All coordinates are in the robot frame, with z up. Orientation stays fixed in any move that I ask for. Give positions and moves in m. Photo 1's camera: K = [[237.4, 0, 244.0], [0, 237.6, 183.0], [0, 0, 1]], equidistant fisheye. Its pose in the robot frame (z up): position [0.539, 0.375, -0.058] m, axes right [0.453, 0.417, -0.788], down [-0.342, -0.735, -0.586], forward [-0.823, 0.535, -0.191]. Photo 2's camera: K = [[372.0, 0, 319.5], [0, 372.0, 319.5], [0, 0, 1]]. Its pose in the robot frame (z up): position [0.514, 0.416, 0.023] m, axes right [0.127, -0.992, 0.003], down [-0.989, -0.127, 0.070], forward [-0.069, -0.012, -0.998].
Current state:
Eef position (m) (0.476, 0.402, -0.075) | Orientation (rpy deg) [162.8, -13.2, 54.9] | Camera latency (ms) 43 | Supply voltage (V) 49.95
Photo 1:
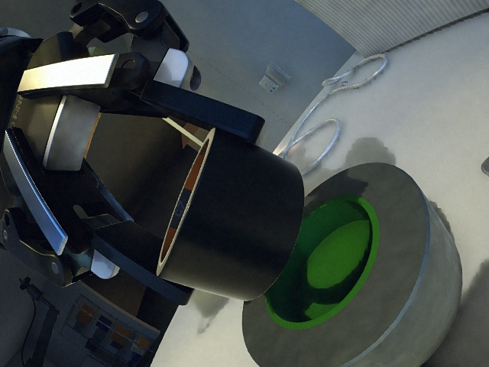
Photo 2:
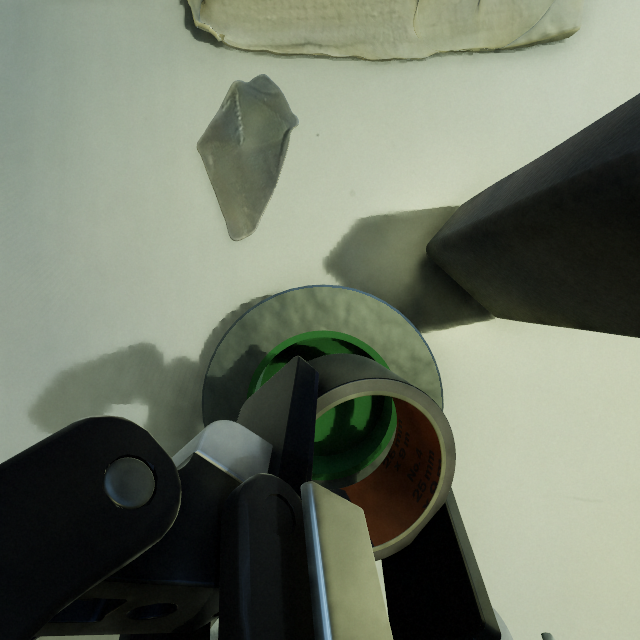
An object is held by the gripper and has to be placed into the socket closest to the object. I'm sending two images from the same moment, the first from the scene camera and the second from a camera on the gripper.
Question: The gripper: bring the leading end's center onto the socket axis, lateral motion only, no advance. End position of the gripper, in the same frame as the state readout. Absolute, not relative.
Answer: (0.474, 0.406, -0.075)
